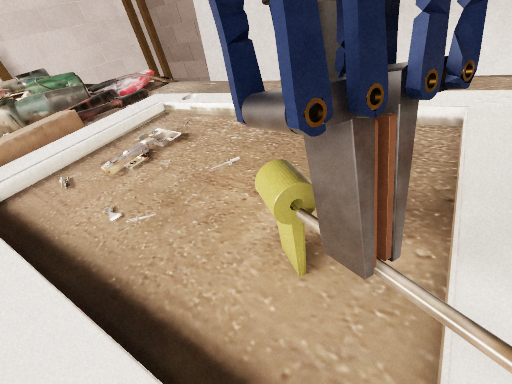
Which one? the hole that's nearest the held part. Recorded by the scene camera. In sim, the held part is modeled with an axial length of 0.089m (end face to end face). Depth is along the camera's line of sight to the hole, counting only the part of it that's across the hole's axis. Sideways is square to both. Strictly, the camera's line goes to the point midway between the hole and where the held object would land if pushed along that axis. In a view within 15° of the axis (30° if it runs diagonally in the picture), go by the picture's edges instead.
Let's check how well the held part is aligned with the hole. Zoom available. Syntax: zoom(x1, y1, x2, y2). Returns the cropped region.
zoom(250, 180, 350, 280)
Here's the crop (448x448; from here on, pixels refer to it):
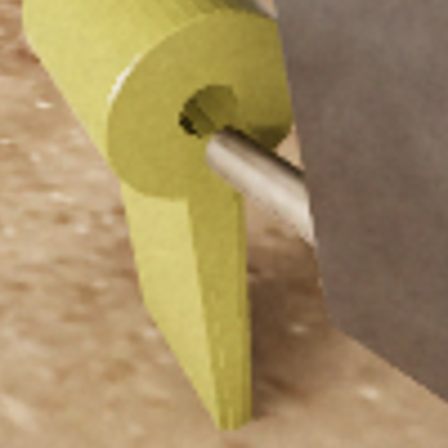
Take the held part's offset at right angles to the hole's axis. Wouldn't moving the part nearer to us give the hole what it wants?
Yes
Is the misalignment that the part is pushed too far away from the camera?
Yes
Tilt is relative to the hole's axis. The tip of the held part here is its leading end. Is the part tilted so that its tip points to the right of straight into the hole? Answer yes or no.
no
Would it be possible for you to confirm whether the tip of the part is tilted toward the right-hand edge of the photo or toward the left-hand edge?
It is tilted toward the left-hand edge.
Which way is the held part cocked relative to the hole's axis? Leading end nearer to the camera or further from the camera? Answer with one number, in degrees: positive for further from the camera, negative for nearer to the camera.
0
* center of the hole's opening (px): (208, 110)
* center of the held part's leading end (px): (222, 148)
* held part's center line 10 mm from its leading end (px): (280, 187)
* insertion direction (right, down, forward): [-0.33, -0.51, 0.79]
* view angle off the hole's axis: 45 degrees
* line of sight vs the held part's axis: 48 degrees
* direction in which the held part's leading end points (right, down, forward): [-0.49, -0.37, 0.79]
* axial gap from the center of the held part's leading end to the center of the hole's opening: 1 mm
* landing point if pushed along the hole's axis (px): (217, 141)
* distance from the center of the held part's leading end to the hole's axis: 5 mm
